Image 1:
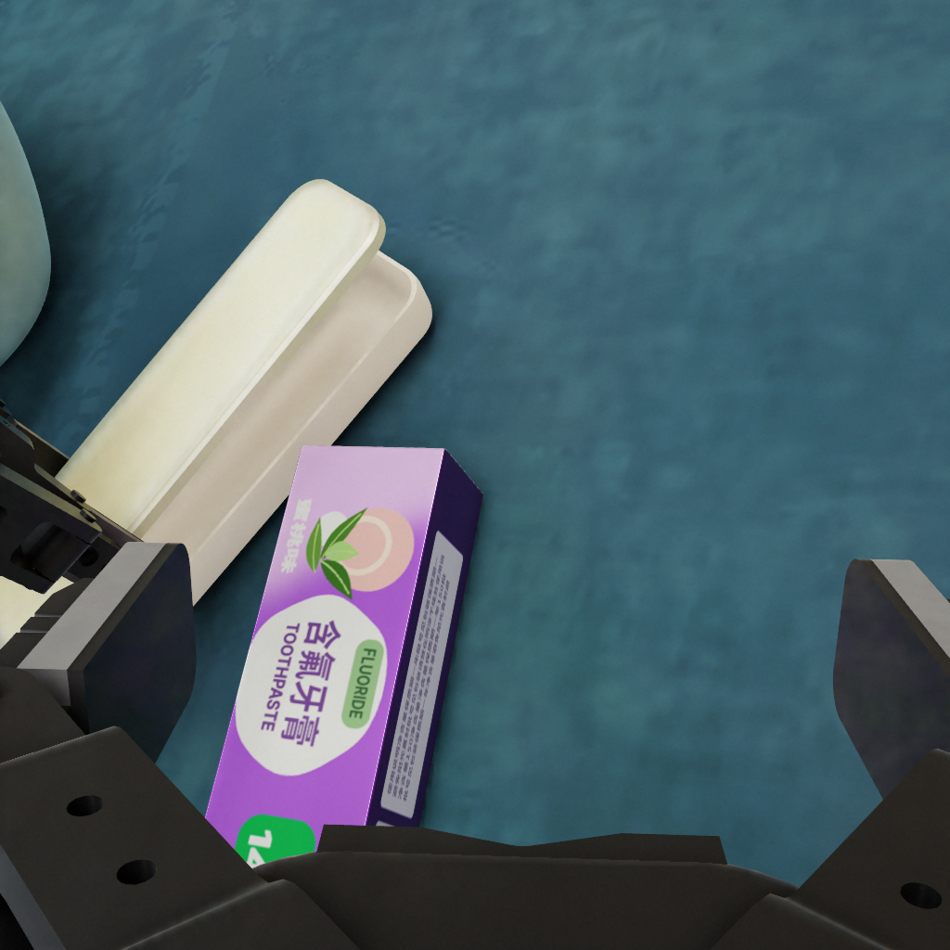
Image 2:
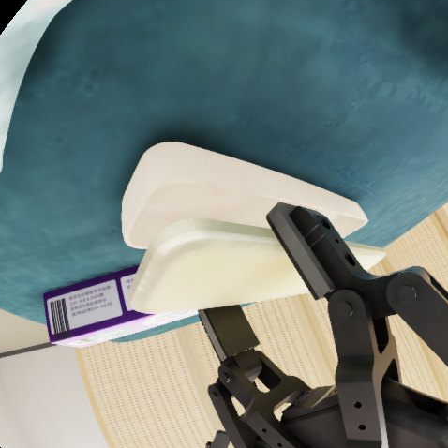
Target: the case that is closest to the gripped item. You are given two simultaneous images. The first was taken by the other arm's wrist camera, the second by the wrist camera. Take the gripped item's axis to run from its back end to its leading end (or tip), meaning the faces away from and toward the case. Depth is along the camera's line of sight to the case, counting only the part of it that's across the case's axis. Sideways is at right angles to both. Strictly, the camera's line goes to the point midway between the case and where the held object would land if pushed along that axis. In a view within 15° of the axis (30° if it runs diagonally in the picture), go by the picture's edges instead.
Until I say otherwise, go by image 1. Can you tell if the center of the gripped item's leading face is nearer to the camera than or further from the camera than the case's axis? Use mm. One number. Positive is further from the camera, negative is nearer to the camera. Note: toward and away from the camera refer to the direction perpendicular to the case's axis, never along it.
0.2

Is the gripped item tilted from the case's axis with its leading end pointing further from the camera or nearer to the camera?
Nearer

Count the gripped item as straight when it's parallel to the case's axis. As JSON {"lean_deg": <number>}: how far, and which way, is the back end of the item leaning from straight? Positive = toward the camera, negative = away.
{"lean_deg": -8}

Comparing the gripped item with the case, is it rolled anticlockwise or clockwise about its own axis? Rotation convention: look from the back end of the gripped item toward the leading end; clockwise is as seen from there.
Clockwise

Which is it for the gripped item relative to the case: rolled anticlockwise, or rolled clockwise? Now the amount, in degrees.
Clockwise, 2 degrees

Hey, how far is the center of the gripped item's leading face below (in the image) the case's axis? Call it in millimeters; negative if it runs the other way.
0.2
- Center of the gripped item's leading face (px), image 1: [178, 417]
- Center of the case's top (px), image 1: [218, 449]
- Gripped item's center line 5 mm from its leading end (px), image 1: [168, 411]
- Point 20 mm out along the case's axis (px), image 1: [188, 425]
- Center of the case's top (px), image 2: [290, 228]
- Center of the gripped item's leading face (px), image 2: [308, 267]
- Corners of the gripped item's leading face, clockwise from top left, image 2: [169, 207], [386, 248], [342, 280], [121, 304]
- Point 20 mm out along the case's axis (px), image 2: [304, 257]
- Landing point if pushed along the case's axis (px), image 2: [290, 228]
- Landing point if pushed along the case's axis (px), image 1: [217, 450]
